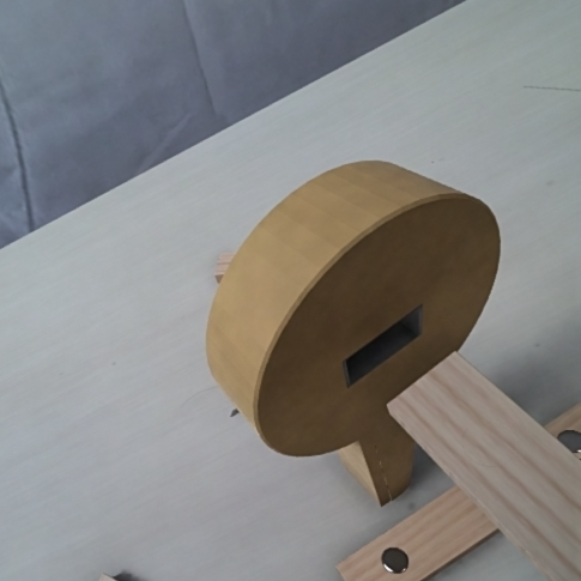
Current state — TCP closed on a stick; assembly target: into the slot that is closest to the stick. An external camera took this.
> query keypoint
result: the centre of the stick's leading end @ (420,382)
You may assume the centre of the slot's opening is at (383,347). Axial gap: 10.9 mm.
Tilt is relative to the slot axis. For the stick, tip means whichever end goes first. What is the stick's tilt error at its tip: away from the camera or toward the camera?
The tip is off by 8.3° toward the camera.
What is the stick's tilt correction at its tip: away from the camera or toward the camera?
The tip needs 8.3° away from the camera.
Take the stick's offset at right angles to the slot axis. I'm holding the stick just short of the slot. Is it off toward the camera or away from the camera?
It's off away from the camera.
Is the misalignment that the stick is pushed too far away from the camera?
Yes
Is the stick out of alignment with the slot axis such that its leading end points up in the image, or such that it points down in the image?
up
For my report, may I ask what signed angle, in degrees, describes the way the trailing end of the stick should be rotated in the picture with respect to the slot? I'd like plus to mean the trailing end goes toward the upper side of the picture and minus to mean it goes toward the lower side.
+6.1°
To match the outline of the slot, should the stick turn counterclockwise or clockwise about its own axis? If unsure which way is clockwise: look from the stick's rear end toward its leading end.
clockwise
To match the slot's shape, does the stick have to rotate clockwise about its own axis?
yes
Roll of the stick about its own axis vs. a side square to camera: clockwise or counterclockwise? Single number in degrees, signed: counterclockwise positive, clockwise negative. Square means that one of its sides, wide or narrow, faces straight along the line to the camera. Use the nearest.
-10.6
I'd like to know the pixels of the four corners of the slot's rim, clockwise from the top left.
(345,360), (418,307), (418,335), (350,385)
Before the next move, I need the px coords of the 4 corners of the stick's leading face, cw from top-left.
(385,404), (455,350), (454,362), (388,412)
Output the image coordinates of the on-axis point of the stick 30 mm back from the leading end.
(544,502)
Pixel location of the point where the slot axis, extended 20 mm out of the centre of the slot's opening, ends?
(457,404)
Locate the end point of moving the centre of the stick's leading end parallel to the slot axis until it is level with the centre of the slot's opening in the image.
(383,353)
